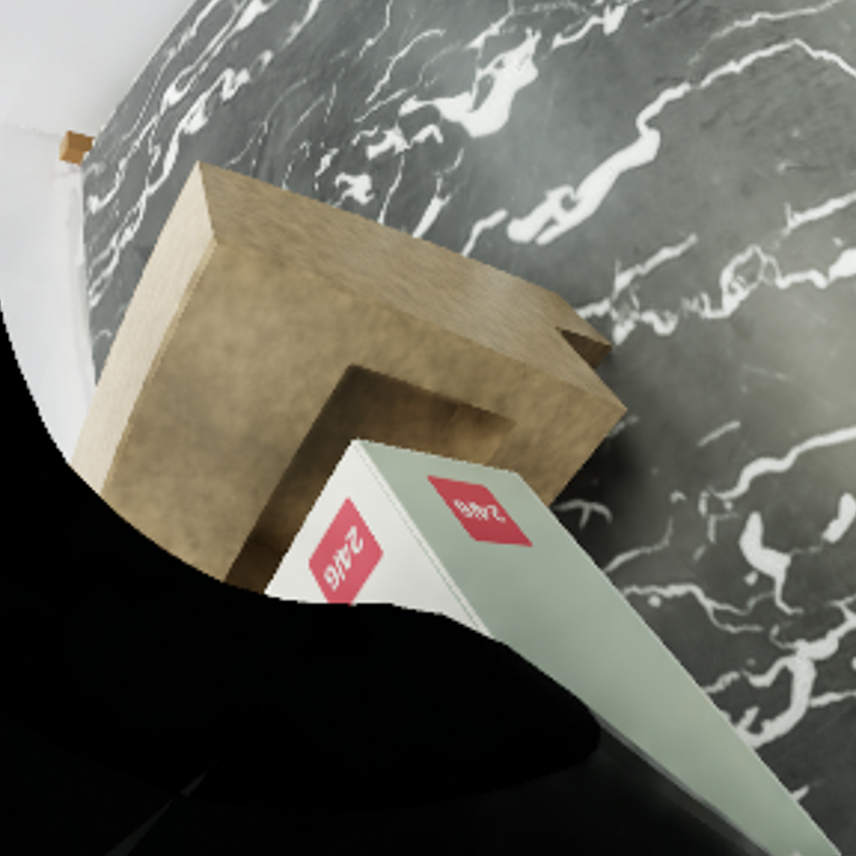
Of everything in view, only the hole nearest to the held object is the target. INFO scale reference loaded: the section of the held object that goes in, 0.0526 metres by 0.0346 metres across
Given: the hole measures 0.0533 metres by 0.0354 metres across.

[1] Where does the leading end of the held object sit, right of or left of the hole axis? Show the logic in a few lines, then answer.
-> Leading end at x=362, y=579, hole at x=361, y=511
Gap along the axis ≈ 13.9 mm
Pushed straight in, it lands at x=339, y=521
Its miss has a component of 23.7 px left
Scale that way ≈ 5.61 px/mm
Offset = 23.7 / 5.61 = 4.2 mm
=> Left
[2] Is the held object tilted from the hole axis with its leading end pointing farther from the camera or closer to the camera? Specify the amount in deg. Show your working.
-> Leading end at x=362, y=579
10 mm back along its center line: x=389, y=624
If it were straight, that would be at x=381, y=626
The difference has a component of 1.4 px farther from the camera
At about 3.49 px/mm, that's 1.4 / 3.49 = 0.4 mm
Its back end leans asin(0.4 / 10) = 2° that way, so its leading end points closer to the camera
=> 2° closer
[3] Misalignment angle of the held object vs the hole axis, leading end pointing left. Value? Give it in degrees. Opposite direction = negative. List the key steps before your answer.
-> Leading end at x=362, y=579
10 mm back along its center line: x=389, y=624
If it were straight, that would be at x=381, y=626
The difference has a component of 8.3 px right
At about 6.33 px/mm, that's 8.3 / 6.33 = 1.3 mm
Its back end leans asin(1.3 / 10) = 7° that way, so its leading end points left
=> 7
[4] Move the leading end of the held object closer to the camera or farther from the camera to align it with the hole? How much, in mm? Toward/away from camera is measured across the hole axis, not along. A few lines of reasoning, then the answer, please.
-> Leading end at x=362, y=579, hole at x=361, y=511
Gap along the axis ≈ 13.9 mm
Pushed straight in, it lands at x=339, y=521
Its miss has a component of 1.3 px farther from the camera
Scale that way ≈ 3.8 px/mm
Offset = 1.3 / 3.8 = 0.3 mm
=> 0.3 mm closer
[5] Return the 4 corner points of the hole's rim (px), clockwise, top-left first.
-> x=350, y=361, x=518, y=421, x=371, y=615, x=215, y=595
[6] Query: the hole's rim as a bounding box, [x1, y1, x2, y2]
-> [215, 361, 518, 615]
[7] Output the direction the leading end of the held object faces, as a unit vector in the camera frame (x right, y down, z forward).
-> [-0.52, -0.62, 0.59]
